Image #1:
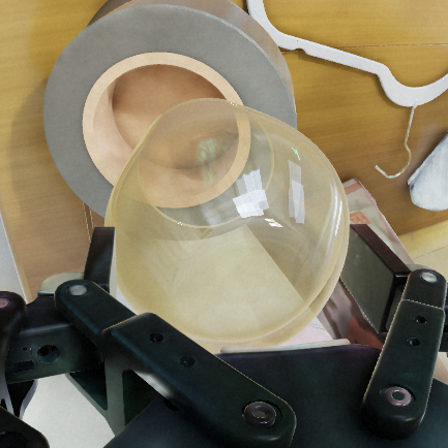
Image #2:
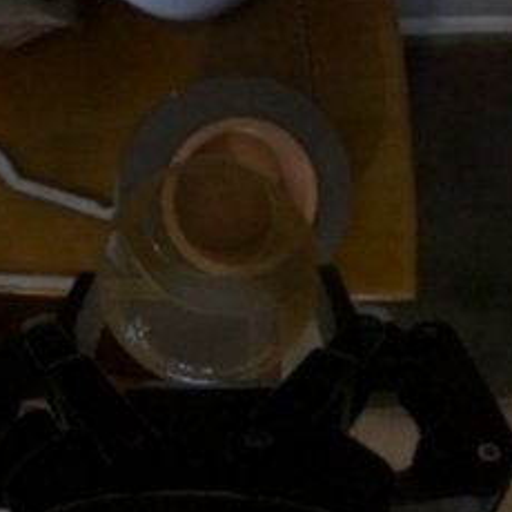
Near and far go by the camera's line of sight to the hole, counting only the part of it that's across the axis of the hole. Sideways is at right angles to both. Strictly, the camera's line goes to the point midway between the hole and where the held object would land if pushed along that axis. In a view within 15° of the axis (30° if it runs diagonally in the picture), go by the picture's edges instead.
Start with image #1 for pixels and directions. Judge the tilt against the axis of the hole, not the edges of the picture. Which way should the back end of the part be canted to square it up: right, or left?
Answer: It should be canted left.
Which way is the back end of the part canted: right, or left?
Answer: It's canted right.
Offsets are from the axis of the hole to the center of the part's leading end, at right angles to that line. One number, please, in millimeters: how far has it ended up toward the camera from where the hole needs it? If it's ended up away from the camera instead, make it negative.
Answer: +10.7 mm
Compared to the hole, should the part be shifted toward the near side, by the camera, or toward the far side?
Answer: Toward the far side, 10.7 mm.
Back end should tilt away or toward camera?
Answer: away
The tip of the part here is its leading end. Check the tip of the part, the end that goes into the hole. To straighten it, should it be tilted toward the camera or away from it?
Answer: Toward the camera
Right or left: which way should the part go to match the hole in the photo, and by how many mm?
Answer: Left, 26.3 mm
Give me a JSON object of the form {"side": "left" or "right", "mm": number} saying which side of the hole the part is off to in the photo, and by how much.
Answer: {"side": "right", "mm": 26.3}
